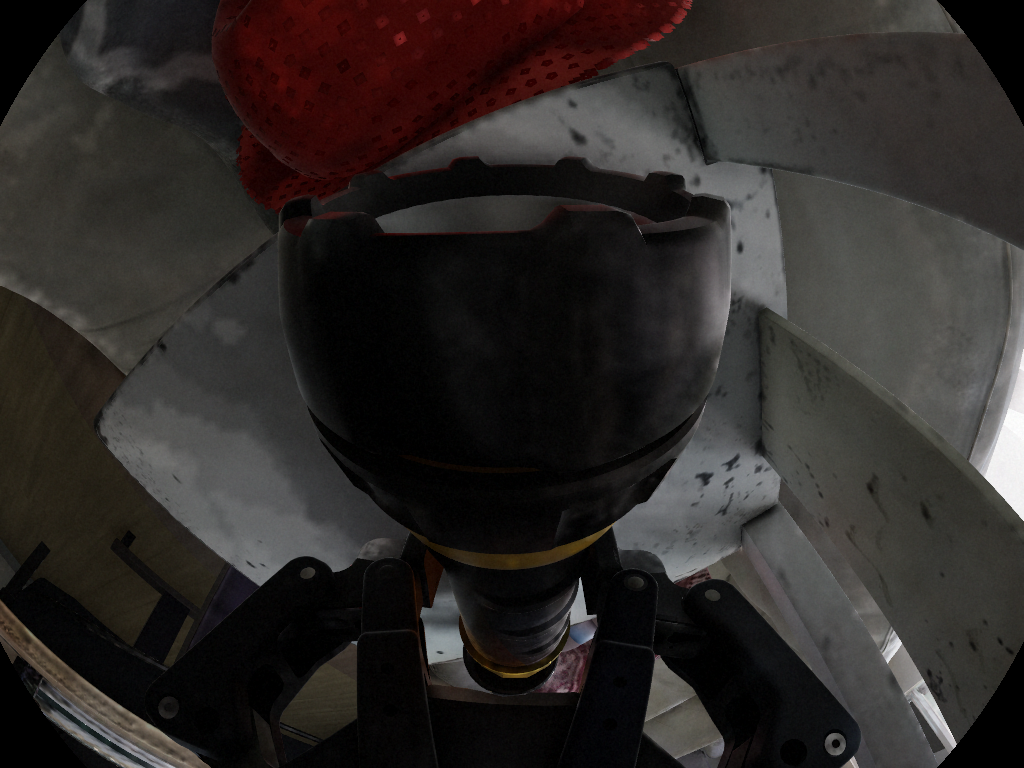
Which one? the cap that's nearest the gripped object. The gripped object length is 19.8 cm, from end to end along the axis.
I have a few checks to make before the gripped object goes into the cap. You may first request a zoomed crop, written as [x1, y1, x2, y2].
[330, 350, 690, 710]
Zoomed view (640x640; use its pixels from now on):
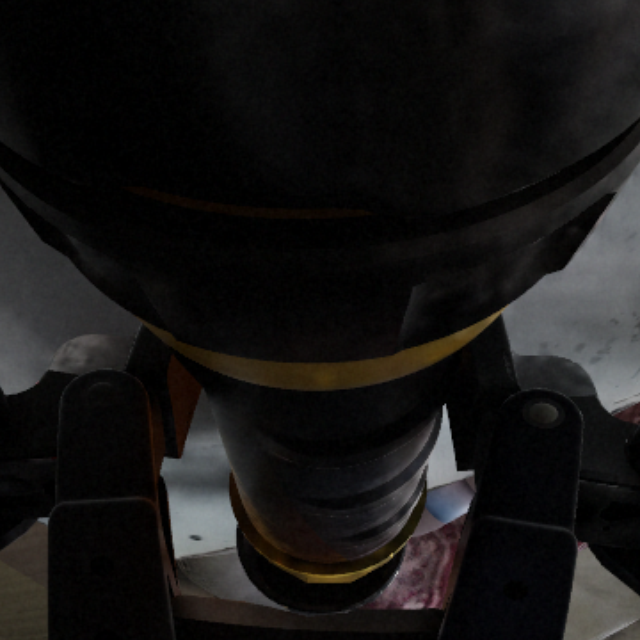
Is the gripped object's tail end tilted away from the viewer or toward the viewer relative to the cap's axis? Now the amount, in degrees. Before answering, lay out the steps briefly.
If it were straight, the gripped object would be seen about 19° from end-on
It's seen about 16° from end-on
Its tail end leans 19 - 16 = 3° toward the viewer, so its leading end points away from the viewer
Answer: Toward, 3°
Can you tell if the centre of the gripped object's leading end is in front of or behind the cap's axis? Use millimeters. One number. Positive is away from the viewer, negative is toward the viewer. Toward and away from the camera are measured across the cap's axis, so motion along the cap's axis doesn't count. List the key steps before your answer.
Leading end at [328, 509], cap at [321, 534]
Gap along the axis ≈ 19.0 mm
Pushed straight in, it lands at [329, 528]
Its miss has a component of 5.6 px away from the viewer
Scale that way ≈ 2.91 px/mm
Offset = 5.6 / 2.91 = 1.9 mm
Answer: +1.9
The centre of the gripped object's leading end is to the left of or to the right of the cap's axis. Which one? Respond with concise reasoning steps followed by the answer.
Leading end at [328, 509], cap at [321, 534]
Gap along the axis ≈ 19.0 mm
Pushed straight in, it lands at [329, 528]
Its miss has a component of 8.2 px to the right
Scale that way ≈ 3.29 px/mm
Offset = 8.2 / 3.29 = 2.5 mm
Answer: Right
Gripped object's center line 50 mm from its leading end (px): [326, 451]
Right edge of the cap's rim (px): [399, 529]
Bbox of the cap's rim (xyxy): [243, 467, 398, 605]
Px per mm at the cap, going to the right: 3.3
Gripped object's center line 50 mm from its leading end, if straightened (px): [326, 440]
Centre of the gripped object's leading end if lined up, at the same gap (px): [320, 516]
